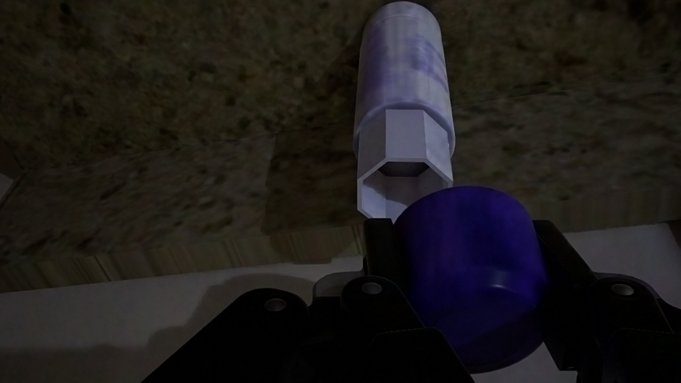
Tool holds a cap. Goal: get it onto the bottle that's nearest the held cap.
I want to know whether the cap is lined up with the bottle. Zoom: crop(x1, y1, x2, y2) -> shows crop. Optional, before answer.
crop(260, 3, 640, 383)
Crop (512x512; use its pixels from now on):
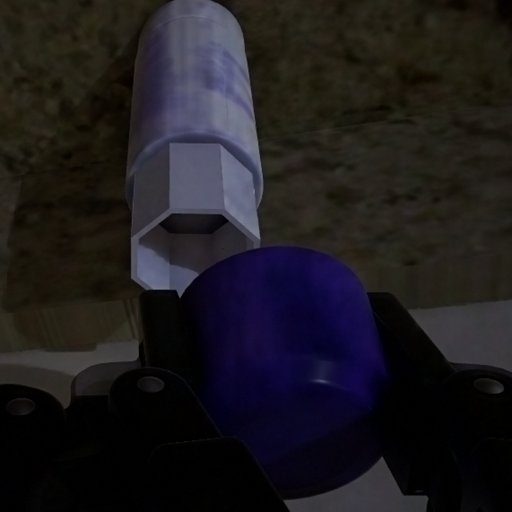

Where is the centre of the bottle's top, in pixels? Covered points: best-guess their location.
(195, 259)

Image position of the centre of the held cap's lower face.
(268, 312)

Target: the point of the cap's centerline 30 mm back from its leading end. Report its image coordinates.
(295, 445)

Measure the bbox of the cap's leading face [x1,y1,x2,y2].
[173, 241, 364, 373]

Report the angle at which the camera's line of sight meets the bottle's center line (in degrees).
39°

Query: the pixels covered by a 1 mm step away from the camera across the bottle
3.4

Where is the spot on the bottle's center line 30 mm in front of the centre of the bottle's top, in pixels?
(198, 352)

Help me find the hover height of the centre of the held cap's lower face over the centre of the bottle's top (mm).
33.9 mm

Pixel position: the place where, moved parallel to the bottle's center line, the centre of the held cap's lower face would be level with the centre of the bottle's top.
(255, 207)

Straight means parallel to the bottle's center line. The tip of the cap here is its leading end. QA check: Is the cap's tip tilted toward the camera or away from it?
The tip is tilted 4° toward the camera.

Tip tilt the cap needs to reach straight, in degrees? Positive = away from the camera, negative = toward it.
+4°

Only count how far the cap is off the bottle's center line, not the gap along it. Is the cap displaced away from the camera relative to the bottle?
No

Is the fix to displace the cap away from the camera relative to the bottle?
Yes

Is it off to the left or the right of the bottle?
right

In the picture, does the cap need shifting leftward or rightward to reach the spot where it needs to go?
It needs shifting leftward.

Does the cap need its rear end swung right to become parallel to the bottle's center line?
No

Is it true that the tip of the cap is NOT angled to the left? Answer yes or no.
no
